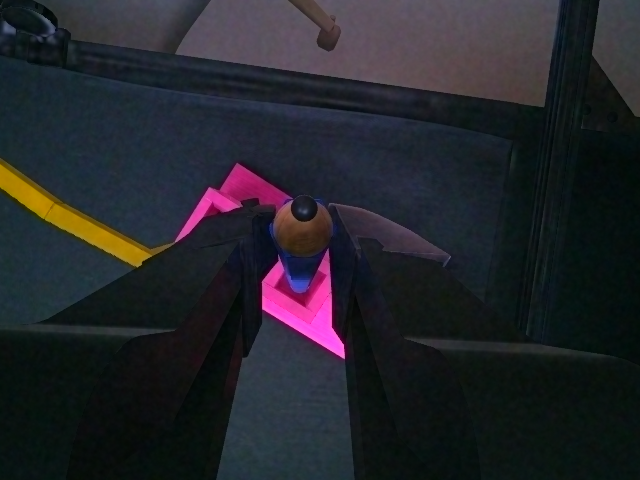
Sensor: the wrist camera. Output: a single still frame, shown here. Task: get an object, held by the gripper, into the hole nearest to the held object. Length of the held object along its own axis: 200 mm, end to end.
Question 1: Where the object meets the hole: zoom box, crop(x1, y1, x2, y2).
crop(240, 240, 340, 340)
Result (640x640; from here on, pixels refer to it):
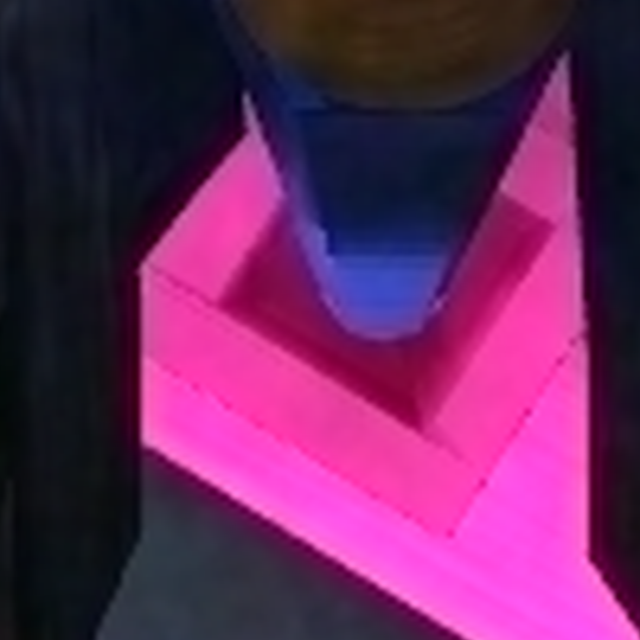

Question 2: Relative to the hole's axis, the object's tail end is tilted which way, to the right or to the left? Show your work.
Leading end at x=384, y=276
50 mm back along its center line: x=386, y=239
If it were straight, that would be at x=418, y=383
The difference has a component of 31.8 px to the left
At about 14.87 px/mm, that's 31.8 / 14.87 = 2.1 mm
Its tail end leans asin(2.1 / 50) = 2° that way, so its leading end points to the right
Answer: Left

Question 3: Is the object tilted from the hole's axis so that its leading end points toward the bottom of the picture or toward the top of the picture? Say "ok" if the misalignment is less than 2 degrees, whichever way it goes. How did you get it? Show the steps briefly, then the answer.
Leading end at x=384, y=276
50 mm back along its center line: x=386, y=239
If it were straight, that would be at x=418, y=383
The difference has a component of 142.1 px toward the top of the picture
At about 14.78 px/mm, that's 142.1 / 14.78 = 9.6 mm
Its tail end leans asin(9.6 / 50) = 11° that way, so its leading end points toward the bottom of the picture
Answer: Down

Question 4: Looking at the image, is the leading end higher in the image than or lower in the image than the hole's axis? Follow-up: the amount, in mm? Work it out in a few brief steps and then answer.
Leading end at x=384, y=276, hole at x=385, y=266
Gap along the axis ≈ 2.6 mm
Pushed straight in, it lands at x=382, y=272
Its miss has a component of 6.0 px toward the bottom of the picture
Scale that way ≈ 11.87 px/mm
Offset = 6.0 / 11.87 = 0.5 mm
Answer: 0.5 mm lower

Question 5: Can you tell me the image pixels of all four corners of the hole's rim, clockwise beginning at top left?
x=348, y=103, x=548, y=228, x=421, y=428, x=220, y=304

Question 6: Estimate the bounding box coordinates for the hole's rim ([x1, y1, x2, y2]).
[220, 103, 548, 428]

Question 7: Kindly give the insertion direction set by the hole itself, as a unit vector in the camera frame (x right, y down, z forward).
[-0.09, -0.06, 0.99]

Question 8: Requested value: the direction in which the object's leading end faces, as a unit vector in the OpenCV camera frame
[-0.04, 0.14, 0.99]
